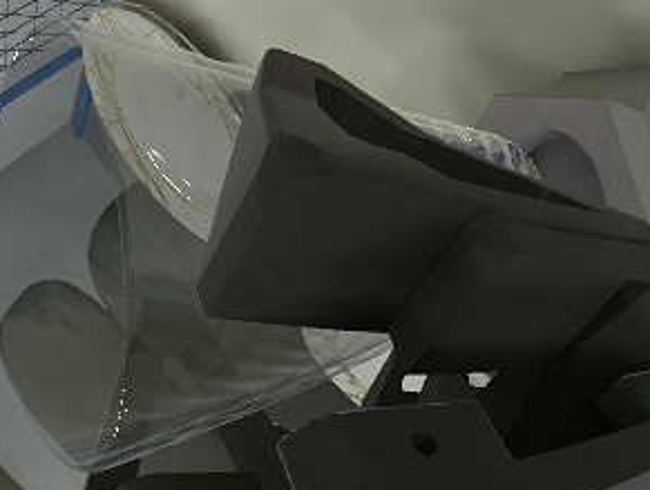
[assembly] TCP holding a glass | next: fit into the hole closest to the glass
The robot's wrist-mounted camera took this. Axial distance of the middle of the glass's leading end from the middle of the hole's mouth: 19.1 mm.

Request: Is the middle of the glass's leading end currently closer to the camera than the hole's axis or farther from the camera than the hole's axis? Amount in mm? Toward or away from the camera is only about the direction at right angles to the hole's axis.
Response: Farther, 8 mm
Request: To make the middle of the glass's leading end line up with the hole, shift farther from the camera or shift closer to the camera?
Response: Closer
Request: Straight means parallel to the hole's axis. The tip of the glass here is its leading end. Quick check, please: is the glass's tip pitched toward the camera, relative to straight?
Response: No
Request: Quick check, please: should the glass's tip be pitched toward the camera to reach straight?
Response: Yes
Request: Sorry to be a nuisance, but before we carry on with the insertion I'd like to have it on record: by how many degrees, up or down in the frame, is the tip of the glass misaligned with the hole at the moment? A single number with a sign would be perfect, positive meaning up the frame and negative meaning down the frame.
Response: +7°
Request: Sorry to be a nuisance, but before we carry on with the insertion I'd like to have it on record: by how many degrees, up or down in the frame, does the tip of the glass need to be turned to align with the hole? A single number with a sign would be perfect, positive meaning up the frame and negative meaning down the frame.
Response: -7°
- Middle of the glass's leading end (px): (475, 212)
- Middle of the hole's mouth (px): (526, 214)
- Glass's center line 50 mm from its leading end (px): (382, 223)
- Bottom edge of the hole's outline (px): (516, 304)
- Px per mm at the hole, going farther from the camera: 2.2
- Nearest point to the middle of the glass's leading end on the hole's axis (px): (493, 211)
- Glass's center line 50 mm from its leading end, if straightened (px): (363, 200)
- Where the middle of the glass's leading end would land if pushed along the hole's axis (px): (509, 216)
